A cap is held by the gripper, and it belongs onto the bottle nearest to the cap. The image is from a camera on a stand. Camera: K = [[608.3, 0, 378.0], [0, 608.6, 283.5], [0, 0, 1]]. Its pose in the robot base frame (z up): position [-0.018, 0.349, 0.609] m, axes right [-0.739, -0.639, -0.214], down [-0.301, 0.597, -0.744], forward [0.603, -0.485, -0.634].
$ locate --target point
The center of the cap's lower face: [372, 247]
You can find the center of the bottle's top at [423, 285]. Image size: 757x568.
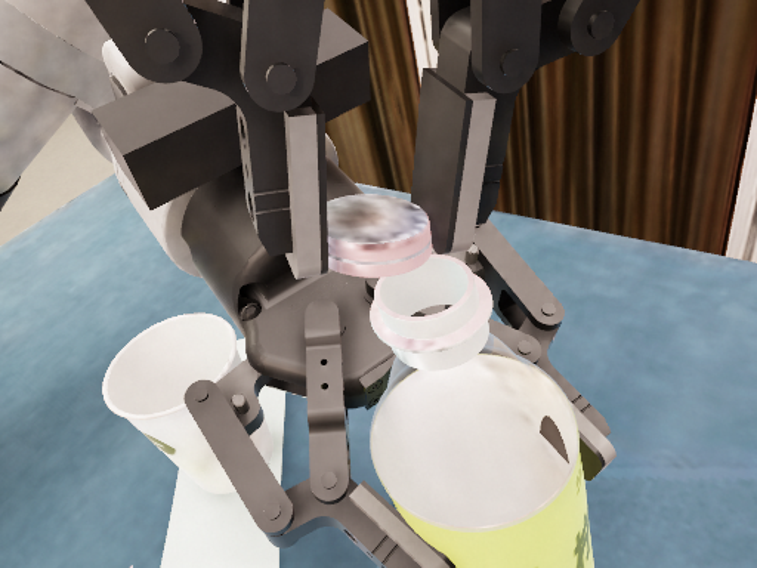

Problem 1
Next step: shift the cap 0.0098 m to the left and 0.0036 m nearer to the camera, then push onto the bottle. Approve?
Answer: Not yet. That move goes the wrong way. Tilt the cap's top 14° to the left and 8° nearer to the camera, pivoting on its bottom. Move the cap 0.0098 m to the right and 0.0036 m nearer to the camera. Then slide it straight on.

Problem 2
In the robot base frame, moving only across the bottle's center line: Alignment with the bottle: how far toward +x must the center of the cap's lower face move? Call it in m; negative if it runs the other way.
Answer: -0.0092

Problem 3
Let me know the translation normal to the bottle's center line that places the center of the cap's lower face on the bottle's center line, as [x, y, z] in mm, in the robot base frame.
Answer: [-9.2, -4.9, 0.0]

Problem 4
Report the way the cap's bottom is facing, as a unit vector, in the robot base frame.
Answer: [0.07, 0.27, -0.96]

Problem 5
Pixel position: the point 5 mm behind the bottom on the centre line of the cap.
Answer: [372, 228]

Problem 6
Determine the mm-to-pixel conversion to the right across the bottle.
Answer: 4.1

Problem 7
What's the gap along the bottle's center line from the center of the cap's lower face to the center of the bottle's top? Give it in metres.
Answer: 0.0121 m

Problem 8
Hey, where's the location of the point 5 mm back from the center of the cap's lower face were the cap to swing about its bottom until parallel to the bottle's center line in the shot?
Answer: [367, 231]

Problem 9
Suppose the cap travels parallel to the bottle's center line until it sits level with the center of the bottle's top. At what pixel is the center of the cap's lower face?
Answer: [382, 285]
